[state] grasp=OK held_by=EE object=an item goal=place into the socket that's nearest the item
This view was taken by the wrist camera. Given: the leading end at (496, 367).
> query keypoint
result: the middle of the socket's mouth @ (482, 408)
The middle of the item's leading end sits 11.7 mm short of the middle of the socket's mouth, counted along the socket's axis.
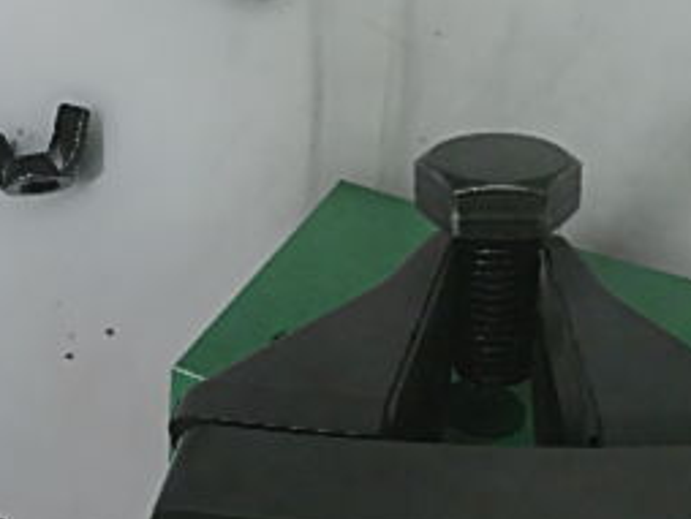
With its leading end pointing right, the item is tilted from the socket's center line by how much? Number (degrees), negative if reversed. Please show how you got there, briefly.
Leading end at (496, 367)
30 mm back along its center line: (499, 212)
If it were straight, that would be at (536, 221)
The difference has a component of 38.1 px left
At about 6.3 px/mm, that's 38.1 / 6.3 = 6.0 mm
Its back end leans asin(6.0 / 30) = 12° that way, so its leading end points right
Answer: 12

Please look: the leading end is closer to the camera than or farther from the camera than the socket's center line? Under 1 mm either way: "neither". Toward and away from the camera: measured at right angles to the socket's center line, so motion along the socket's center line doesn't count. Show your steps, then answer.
Leading end at (496, 367), socket at (482, 408)
Gap along the axis ≈ 11.7 mm
Pushed straight in, it lands at (482, 416)
Its miss has a component of 7.9 px closer to the camera
Scale that way ≈ 3.46 px/mm
Offset = 7.9 / 3.46 = 2.3 mm
Answer: Closer

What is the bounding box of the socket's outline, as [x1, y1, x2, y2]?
[436, 379, 526, 439]

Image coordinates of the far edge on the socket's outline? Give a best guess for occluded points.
(489, 381)

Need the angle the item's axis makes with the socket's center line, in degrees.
12
